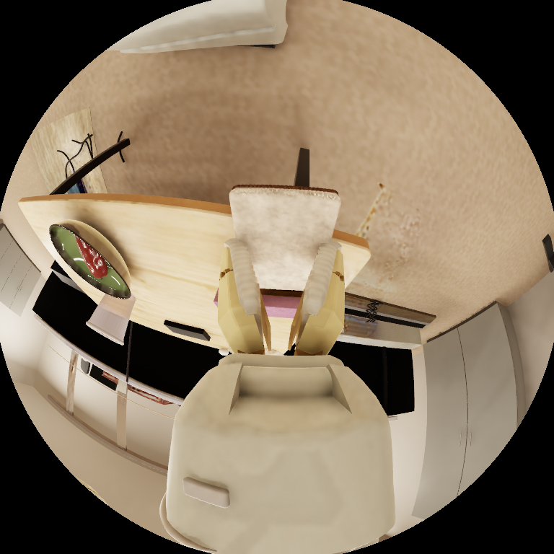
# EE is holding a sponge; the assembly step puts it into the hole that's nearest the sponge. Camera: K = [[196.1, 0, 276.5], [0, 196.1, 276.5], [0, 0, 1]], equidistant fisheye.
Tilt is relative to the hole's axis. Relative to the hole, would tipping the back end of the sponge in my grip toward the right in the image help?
No
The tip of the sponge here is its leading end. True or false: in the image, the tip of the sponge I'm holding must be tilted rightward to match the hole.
True
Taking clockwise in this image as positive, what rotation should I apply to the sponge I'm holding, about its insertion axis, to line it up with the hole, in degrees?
+6°
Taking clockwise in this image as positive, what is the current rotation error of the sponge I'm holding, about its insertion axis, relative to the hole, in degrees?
-6°
